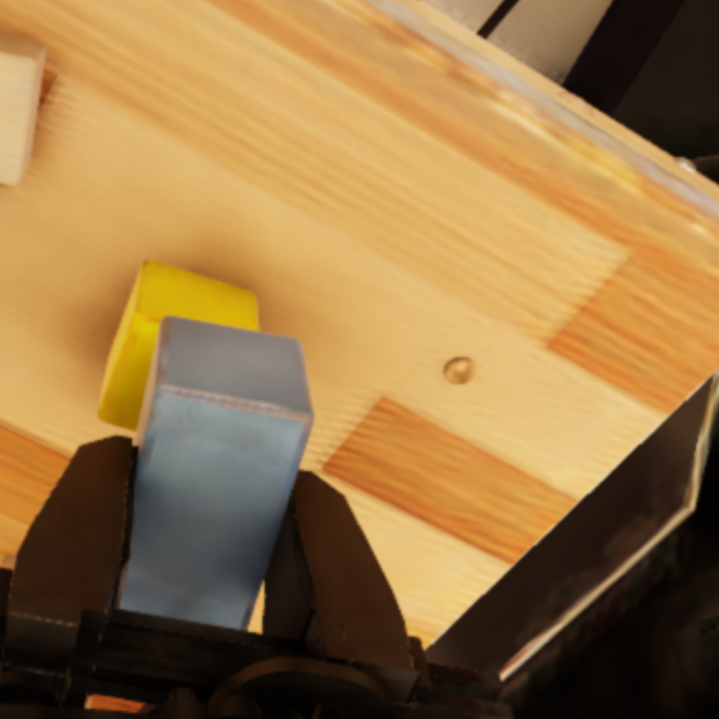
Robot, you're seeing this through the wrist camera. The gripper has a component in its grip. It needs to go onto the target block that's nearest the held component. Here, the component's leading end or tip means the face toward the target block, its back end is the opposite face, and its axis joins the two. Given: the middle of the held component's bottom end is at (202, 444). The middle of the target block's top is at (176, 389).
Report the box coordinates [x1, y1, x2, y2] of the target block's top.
[94, 313, 262, 459]
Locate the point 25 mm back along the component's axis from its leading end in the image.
(202, 519)
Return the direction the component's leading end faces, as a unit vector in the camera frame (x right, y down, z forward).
[0.06, -0.48, 0.88]
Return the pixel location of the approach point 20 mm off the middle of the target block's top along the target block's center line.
(172, 442)
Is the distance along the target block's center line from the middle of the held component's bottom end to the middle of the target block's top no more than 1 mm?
No
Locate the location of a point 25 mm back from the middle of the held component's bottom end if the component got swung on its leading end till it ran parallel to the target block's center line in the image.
(200, 521)
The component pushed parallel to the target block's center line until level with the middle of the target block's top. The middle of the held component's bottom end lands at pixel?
(203, 411)
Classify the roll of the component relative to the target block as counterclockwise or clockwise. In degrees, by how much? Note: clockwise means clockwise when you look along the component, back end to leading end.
Counterclockwise, 8°
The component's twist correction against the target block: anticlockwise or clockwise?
The twist correction is clockwise.
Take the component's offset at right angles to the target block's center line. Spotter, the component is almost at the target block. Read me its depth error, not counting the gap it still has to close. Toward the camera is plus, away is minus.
-5.6 mm
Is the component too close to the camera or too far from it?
Too far
